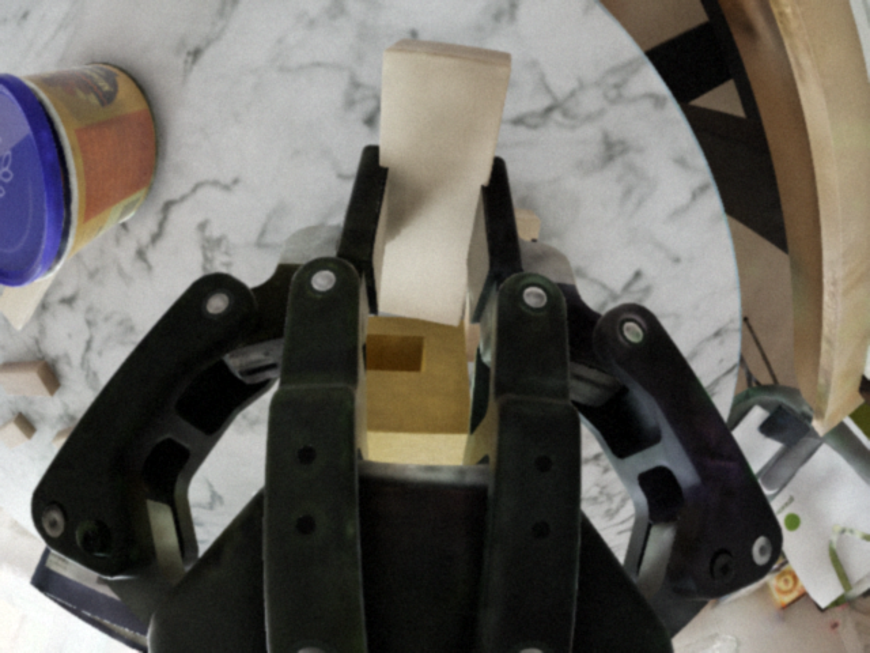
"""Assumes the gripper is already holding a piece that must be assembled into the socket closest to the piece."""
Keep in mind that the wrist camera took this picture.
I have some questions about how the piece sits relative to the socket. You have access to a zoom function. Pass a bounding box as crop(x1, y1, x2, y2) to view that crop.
crop(230, 20, 650, 440)
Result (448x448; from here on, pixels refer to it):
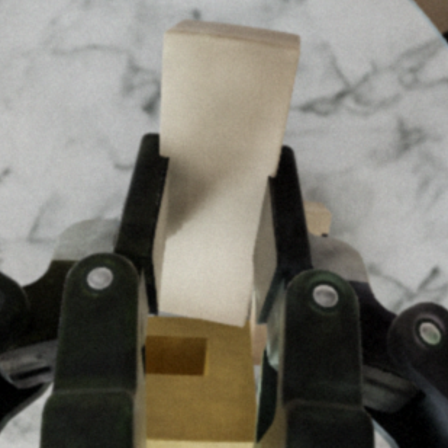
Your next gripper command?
Turn the piece 11° counterclockwise, as seen from its back end. Shift the piece 10.4 mm left and 1.1 mm towards the camera. Then push it straight in.
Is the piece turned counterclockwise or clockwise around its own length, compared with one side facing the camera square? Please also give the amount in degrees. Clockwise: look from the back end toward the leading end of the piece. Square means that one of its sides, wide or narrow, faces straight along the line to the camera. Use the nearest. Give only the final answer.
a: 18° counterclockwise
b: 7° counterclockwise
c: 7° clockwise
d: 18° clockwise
c
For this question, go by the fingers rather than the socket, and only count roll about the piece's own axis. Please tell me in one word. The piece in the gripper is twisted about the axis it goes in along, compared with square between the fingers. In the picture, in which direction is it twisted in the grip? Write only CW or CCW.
CW
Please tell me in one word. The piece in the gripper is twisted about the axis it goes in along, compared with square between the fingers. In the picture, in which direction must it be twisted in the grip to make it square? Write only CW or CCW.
CCW
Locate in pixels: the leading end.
[205, 301]
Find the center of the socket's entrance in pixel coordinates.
[169, 354]
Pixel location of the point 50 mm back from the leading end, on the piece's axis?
[223, 143]
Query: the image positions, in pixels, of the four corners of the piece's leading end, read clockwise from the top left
[170, 277], [250, 292], [244, 328], [157, 311]
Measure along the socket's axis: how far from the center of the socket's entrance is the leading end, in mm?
25.5 mm
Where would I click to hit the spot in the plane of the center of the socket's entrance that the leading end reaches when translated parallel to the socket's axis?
[200, 353]
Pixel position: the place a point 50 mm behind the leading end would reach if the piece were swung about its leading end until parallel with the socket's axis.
[221, 144]
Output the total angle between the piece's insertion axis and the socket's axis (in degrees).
1°
